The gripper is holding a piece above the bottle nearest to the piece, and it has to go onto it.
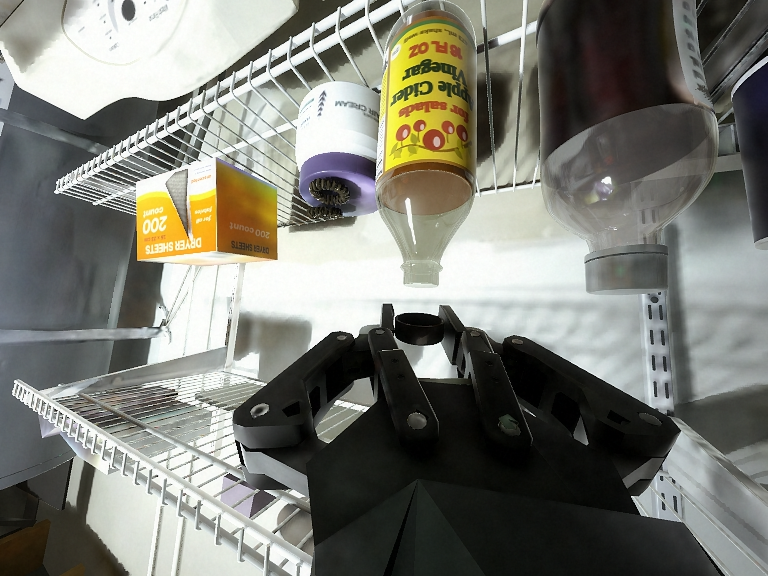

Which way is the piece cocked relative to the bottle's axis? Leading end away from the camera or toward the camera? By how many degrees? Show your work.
If it were straight, the piece would be seen about 90° from end-on
It's seen about 106° from end-on
Its back end leans 106 - 90 = 16° away from the camera, so its leading end points toward the camera
Answer: Toward, 16°

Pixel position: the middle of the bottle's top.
[420, 286]

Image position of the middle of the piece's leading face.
[419, 318]

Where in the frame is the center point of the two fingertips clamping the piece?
[414, 316]

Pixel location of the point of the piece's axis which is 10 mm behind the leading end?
[418, 334]

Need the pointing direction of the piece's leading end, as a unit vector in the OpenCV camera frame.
[0.03, -0.99, -0.16]

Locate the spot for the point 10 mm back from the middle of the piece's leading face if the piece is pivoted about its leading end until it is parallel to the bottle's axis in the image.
[418, 335]

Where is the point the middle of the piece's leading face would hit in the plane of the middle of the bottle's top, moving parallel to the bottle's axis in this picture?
[420, 282]
